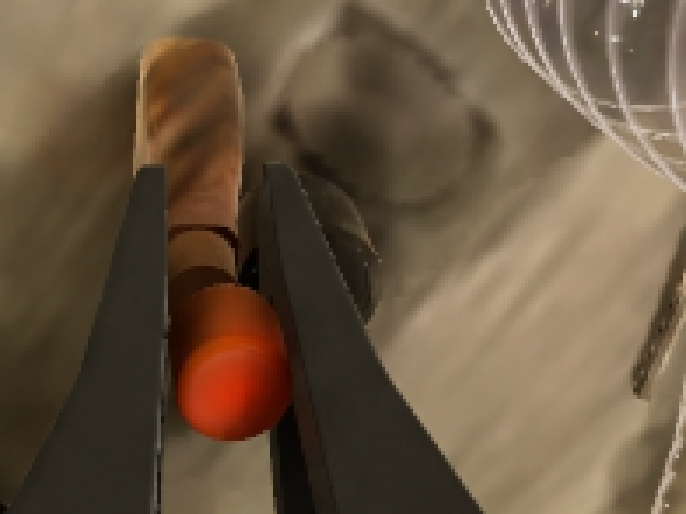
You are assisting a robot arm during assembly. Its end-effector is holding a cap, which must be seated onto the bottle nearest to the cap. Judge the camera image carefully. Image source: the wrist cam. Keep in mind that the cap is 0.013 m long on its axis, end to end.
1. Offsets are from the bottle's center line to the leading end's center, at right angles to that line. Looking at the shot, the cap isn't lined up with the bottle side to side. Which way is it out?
Right
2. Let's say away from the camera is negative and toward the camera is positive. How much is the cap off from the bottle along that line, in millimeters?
+3 mm
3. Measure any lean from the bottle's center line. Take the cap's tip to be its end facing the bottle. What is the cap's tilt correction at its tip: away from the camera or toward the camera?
The tip needs 6° toward the camera.
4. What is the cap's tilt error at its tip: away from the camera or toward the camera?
The tip is off by 6° away from the camera.
